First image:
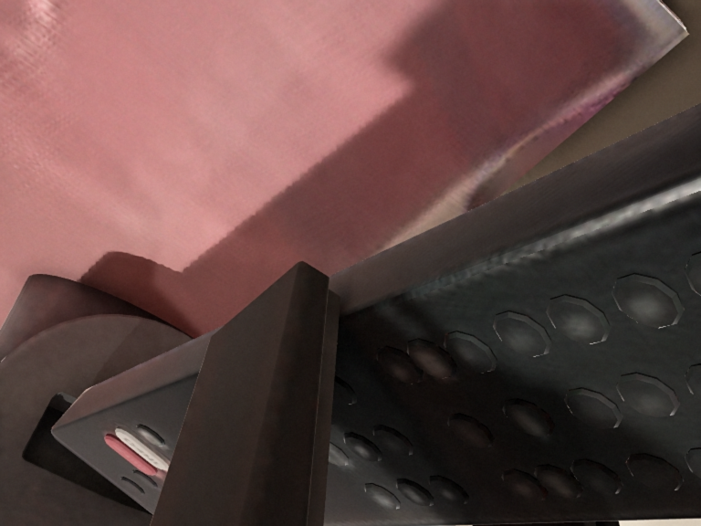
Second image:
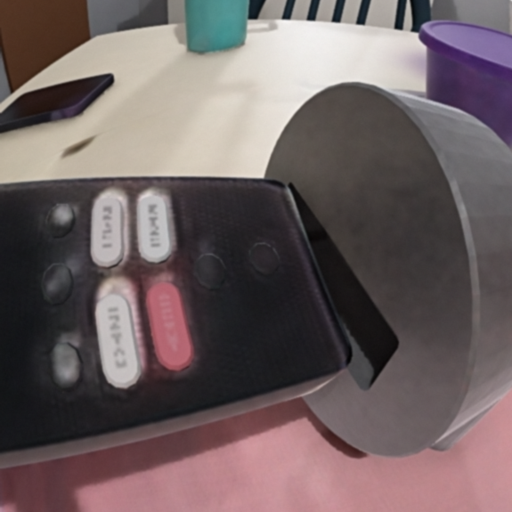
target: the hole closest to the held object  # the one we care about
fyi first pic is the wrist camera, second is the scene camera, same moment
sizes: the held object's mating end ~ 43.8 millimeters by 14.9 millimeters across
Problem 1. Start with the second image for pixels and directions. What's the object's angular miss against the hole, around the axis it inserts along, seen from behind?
13 degrees clockwise
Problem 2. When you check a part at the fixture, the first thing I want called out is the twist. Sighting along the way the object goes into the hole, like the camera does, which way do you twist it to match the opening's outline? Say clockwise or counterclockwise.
counterclockwise
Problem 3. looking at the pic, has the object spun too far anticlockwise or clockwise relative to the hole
clockwise
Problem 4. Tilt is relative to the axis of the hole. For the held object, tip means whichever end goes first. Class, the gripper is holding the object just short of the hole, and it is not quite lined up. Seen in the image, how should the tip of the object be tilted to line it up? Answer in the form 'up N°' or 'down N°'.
up 2°
